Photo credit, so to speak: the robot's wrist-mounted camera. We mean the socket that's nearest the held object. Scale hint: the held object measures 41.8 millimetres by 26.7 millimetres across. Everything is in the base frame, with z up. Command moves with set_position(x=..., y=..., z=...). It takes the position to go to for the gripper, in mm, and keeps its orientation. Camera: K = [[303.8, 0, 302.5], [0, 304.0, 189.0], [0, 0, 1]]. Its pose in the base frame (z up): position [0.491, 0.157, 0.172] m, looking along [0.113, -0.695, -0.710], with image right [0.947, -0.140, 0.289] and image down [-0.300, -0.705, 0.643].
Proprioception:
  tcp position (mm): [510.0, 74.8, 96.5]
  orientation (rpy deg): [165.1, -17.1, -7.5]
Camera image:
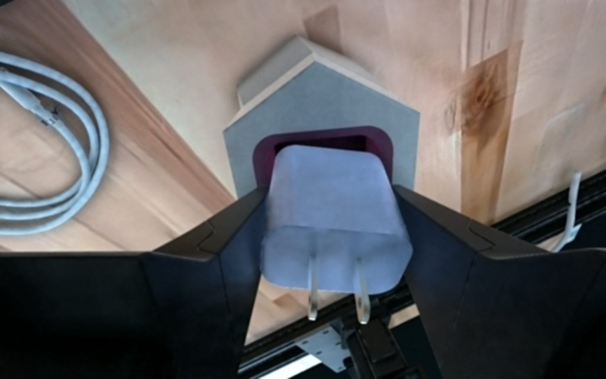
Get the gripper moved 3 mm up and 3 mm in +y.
set_position(x=510.0, y=77.8, z=99.5)
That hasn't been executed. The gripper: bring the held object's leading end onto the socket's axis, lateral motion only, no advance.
set_position(x=508.9, y=74.7, z=96.2)
